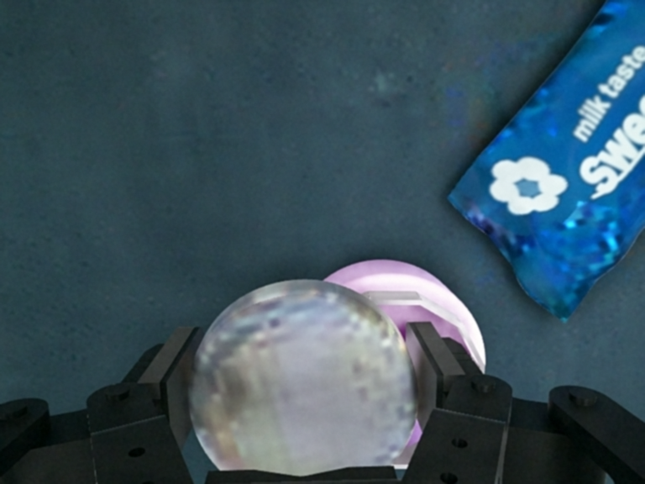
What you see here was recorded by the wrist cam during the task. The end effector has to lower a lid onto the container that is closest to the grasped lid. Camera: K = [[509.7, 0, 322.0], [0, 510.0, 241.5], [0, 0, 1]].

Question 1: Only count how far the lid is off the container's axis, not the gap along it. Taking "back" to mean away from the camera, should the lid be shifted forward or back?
back
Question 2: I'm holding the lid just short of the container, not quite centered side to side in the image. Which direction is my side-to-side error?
Leftward.
